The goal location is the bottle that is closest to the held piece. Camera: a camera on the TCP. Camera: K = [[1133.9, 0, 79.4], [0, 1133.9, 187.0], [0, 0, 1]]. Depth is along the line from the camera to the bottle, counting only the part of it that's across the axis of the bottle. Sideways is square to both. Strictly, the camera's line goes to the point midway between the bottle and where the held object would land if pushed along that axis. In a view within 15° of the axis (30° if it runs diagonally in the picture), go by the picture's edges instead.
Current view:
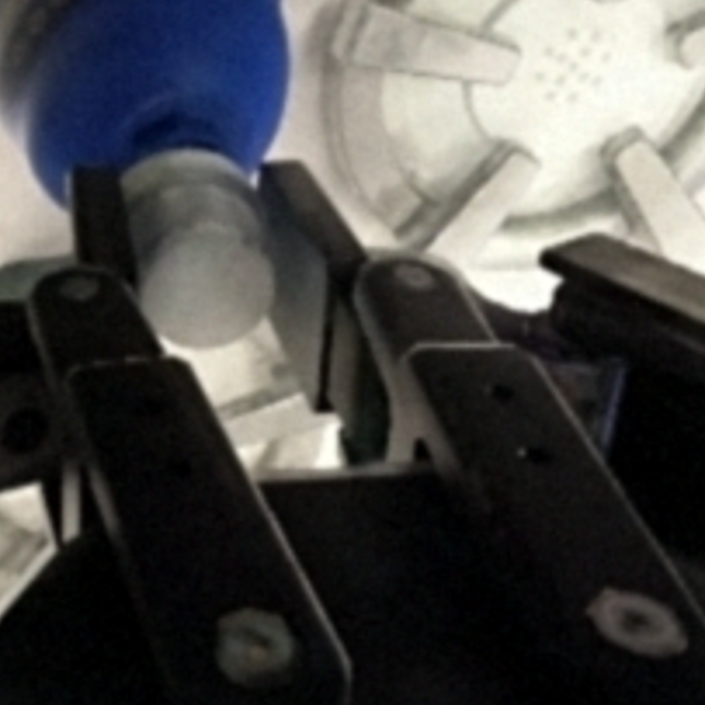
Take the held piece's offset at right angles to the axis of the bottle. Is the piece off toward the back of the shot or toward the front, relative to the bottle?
Toward the front
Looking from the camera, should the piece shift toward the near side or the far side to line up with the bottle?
Far side
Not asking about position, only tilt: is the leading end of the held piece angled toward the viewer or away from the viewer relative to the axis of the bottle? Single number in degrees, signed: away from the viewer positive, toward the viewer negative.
5.9
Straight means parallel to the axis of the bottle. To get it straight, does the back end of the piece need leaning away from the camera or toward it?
Away from the camera
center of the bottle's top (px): x=183, y=180
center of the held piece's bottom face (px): x=181, y=220
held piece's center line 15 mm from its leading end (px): x=197, y=264
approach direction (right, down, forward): [-0.13, -0.48, 0.87]
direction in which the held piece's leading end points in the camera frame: [-0.08, -0.40, 0.91]
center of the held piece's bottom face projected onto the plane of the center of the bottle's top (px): x=160, y=169
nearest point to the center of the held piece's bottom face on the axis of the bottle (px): x=205, y=232
